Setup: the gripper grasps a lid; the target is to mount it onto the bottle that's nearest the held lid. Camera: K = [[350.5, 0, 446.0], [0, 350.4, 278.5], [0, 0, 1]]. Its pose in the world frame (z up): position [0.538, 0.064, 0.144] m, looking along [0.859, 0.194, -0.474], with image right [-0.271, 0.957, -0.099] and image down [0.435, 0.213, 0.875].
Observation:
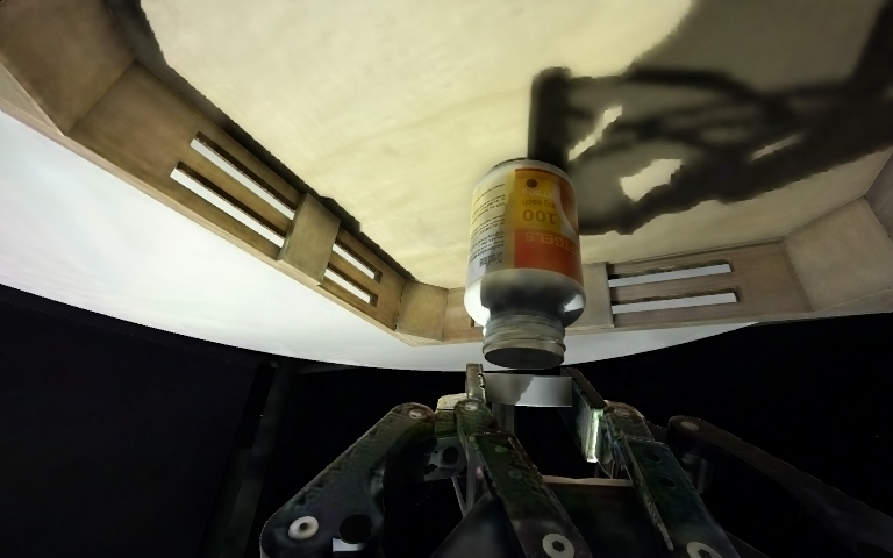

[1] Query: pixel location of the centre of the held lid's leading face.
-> (523, 375)
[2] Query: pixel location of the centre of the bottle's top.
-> (523, 359)
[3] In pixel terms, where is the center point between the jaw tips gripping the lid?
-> (519, 385)
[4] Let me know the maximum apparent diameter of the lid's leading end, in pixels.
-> 93
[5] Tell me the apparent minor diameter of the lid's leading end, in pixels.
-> 1
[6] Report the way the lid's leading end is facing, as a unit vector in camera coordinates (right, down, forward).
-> [0.04, -0.96, 0.27]
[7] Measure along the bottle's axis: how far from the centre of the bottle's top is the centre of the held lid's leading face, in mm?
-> 6.0 mm
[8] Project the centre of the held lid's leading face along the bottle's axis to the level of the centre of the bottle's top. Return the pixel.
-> (523, 361)
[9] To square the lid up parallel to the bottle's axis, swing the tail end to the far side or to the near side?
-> Near side
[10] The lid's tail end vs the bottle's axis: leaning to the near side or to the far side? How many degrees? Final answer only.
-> 13.3° to the far side
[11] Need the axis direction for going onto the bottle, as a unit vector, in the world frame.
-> [0.00, 0.00, -1.00]
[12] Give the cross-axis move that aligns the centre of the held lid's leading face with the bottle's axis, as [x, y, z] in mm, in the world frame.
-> [-2.7, -1.7, 0.0]
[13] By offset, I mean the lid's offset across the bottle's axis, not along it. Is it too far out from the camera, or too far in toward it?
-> Too far out from the camera, 3.2 mm.
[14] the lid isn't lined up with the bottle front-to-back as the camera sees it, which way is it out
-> back, away from the camera
